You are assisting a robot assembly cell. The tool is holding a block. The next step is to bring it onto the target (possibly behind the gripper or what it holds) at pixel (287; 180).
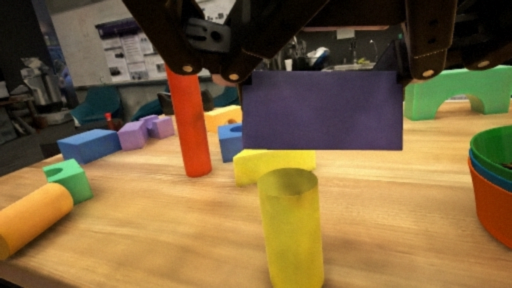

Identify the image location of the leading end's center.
(308, 149)
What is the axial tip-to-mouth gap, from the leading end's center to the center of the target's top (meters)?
0.0188 m
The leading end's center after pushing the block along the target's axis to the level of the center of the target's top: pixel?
(310, 177)
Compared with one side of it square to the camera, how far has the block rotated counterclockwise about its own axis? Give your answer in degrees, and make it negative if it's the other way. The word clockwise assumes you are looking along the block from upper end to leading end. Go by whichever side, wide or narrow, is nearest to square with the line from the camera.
10
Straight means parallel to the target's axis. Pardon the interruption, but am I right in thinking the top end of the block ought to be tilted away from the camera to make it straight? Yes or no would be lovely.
No
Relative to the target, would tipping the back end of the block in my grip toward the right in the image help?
No
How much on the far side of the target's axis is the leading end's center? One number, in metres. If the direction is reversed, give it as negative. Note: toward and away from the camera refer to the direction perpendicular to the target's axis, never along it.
0.0021
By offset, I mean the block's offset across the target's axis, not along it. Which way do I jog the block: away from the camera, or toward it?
toward
